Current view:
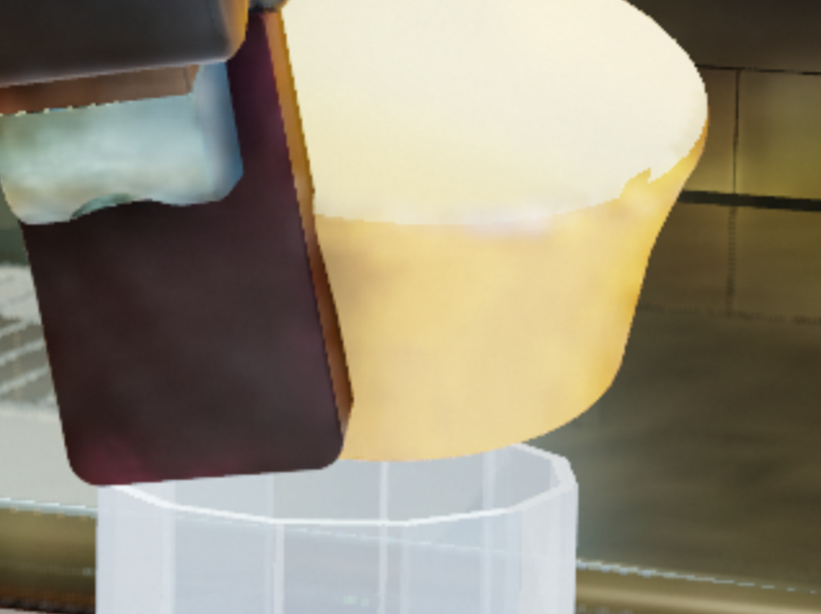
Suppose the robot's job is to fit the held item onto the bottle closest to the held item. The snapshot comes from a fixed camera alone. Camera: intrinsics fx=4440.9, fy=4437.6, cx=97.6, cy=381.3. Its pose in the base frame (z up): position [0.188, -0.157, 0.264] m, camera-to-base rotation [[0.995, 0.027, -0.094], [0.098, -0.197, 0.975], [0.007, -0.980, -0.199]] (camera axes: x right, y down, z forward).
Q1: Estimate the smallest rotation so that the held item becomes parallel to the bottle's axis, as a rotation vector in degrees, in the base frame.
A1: [-18, -5, 0]
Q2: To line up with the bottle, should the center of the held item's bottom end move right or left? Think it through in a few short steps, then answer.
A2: Bottom at (348, 320), bottle at (331, 469)
Gap along the axis ≈ 14.2 mm
Pushed straight on, it lands at (345, 490)
Its miss has a component of 13.9 px right
Scale that way ≈ 12.01 px/mm
Offset = 13.9 / 12.01 = 1.2 mm
=> Left
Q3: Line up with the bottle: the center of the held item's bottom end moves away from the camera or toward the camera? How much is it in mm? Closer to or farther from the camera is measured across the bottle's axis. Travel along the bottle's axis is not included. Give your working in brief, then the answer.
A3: Bottom at (348, 320), bottle at (331, 469)
Gap along the axis ≈ 14.2 mm
Pushed straight on, it lands at (345, 490)
Its miss has a component of 20.4 px toward the camera
Scale that way ≈ 2.63 px/mm
Offset = 20.4 / 2.63 = 7.8 mm
=> Away, 7.8 mm
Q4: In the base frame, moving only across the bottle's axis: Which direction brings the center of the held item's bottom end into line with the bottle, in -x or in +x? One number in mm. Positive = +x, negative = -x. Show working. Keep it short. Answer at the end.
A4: Move right ≈ -1.2 mm, along [1.00, 0.04, 0.00]
Move away from the camera ≈ 7.7 mm, along [-0.04, 1.00, 0.00]
x: -1.2 × 1.0 + 7.7 × -0.04 = -1.5 mm
=> -1.5
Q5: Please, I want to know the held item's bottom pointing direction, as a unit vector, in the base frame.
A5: [-0.08, 0.31, -0.95]
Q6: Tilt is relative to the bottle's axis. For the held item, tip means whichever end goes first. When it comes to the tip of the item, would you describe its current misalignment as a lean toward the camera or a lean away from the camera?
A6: Away
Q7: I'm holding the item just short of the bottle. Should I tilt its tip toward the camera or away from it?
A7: Toward the camera.
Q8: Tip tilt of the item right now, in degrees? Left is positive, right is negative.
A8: +4°
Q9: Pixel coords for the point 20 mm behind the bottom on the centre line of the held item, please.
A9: (370, 102)
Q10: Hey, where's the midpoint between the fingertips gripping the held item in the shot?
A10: (263, 315)
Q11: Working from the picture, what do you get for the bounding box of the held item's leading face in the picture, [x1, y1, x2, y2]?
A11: [72, 193, 623, 463]
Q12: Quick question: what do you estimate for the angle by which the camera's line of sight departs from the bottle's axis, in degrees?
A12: 77°
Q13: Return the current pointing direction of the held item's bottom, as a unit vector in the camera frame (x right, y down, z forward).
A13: [-0.06, 0.86, 0.50]
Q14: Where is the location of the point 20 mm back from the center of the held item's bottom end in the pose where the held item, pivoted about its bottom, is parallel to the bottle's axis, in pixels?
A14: (352, 78)
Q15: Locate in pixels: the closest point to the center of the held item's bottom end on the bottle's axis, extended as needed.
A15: (334, 303)
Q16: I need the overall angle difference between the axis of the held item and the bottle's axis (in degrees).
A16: 19°
